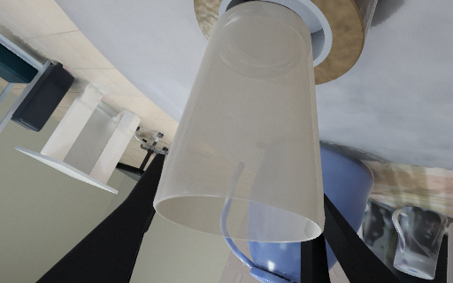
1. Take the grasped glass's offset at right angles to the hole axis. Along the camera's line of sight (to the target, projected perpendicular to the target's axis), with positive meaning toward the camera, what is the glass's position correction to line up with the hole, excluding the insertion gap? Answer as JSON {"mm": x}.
{"mm": -2.9}
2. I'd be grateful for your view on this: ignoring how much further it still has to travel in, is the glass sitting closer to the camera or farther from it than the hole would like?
closer
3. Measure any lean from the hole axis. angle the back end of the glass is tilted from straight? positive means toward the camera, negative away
+8°
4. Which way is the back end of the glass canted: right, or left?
It's canted right.
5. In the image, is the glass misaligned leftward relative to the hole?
Yes
